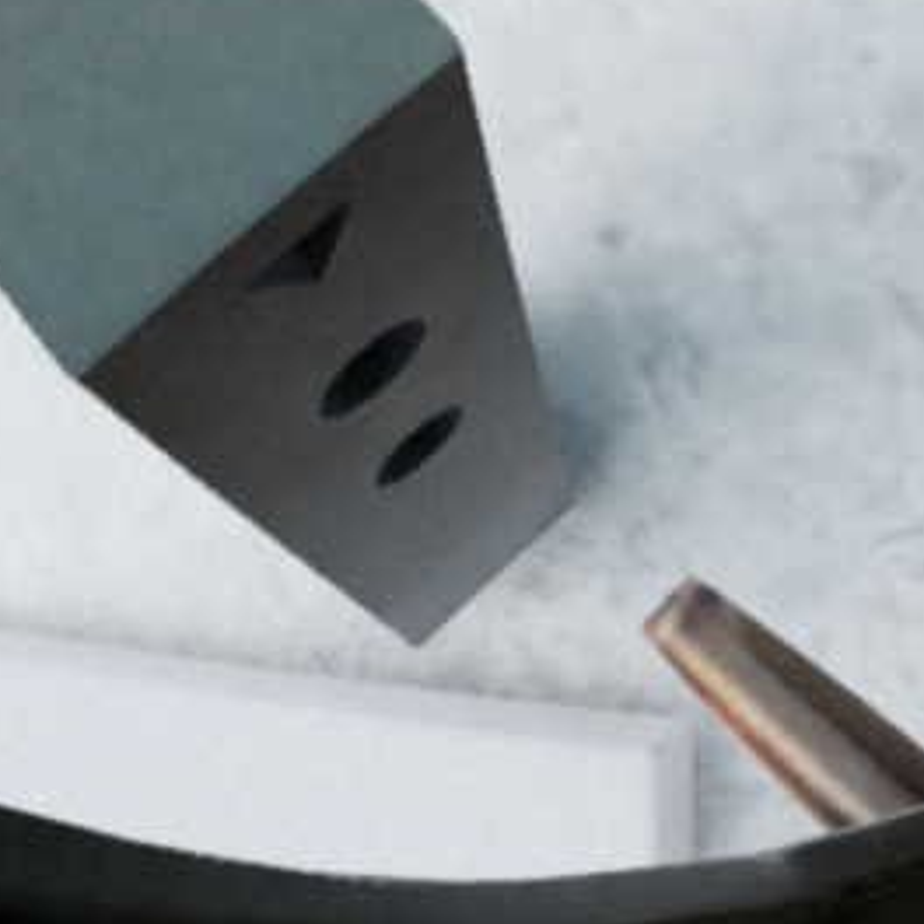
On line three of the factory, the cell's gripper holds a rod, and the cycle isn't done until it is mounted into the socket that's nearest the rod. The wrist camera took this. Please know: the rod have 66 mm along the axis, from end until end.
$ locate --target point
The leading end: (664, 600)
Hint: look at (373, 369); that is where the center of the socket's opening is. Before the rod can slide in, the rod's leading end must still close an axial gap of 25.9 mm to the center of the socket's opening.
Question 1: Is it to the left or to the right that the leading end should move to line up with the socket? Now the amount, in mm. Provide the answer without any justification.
4 mm left
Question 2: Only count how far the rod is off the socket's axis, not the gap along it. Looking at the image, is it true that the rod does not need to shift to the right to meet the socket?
Yes
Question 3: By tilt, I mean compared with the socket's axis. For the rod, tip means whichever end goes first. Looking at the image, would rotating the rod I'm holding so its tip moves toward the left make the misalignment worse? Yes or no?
Yes
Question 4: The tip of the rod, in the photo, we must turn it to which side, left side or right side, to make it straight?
right
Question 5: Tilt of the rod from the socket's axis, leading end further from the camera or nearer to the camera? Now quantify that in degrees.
7.0 deg nearer
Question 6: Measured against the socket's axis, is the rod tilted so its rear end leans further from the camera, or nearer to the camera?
further
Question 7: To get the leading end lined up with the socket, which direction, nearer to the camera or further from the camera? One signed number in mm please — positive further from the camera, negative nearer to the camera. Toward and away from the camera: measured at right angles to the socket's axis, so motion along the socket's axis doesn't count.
+2
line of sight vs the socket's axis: 72.4 deg
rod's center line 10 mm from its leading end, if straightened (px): (768, 709)
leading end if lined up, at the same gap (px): (623, 642)
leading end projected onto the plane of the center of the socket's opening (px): (409, 324)
